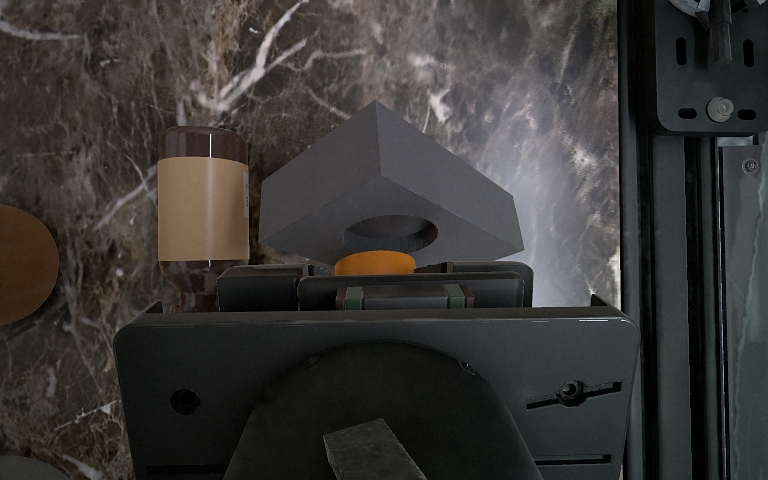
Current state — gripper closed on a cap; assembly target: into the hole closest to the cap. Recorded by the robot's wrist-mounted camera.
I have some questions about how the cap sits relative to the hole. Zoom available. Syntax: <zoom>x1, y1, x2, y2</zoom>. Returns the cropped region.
<zoom>240, 160, 450, 370</zoom>
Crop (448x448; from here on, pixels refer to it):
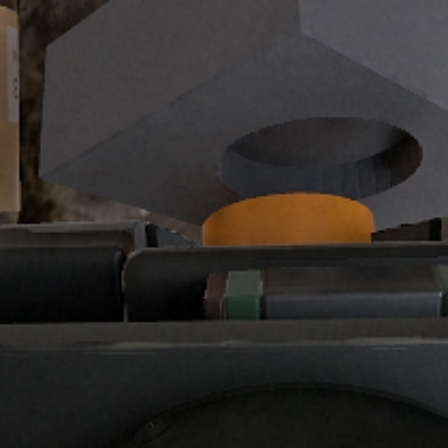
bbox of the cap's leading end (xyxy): [202, 193, 373, 254]
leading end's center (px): (288, 226)

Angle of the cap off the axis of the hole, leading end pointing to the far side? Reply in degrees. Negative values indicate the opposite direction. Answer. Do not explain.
-0.9
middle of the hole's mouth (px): (319, 165)
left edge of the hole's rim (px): (216, 173)

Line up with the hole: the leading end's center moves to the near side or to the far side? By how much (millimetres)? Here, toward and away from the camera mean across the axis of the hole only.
15.8 mm to the near side
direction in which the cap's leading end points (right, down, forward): [-0.07, -0.91, 0.40]
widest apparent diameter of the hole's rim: 207 px
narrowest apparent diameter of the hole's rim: 88 px
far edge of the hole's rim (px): (321, 205)
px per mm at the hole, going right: 5.6
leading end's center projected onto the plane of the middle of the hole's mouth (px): (286, 202)
